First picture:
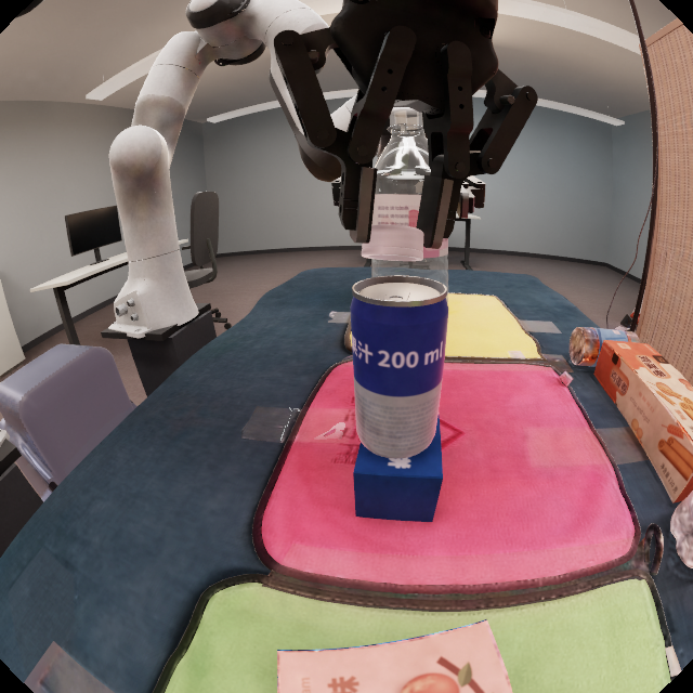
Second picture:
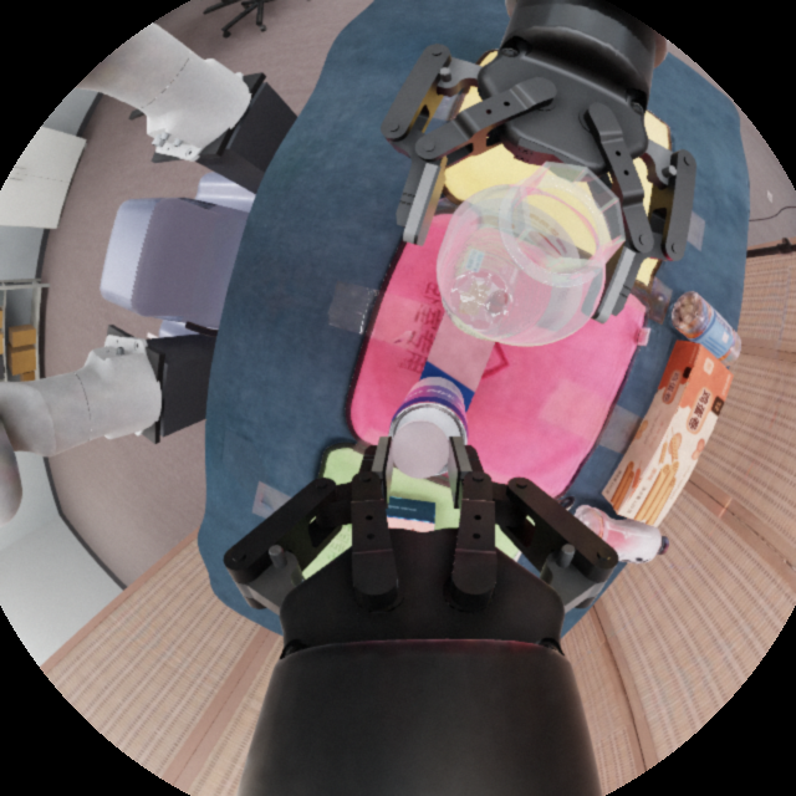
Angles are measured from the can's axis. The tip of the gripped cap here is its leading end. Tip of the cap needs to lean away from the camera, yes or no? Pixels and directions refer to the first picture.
Yes

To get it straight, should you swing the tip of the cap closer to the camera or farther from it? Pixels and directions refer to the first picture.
farther

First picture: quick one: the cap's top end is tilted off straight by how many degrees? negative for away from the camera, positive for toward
-15.9°

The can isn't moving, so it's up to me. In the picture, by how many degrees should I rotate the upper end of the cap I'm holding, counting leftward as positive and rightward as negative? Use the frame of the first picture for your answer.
3.1°

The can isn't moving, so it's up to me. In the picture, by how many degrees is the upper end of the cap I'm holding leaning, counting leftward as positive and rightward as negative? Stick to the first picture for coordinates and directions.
-3.1°

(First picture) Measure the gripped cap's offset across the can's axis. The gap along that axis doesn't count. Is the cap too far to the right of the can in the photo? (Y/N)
N

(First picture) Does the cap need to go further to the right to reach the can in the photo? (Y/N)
Y

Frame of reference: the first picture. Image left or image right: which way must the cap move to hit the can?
Image right
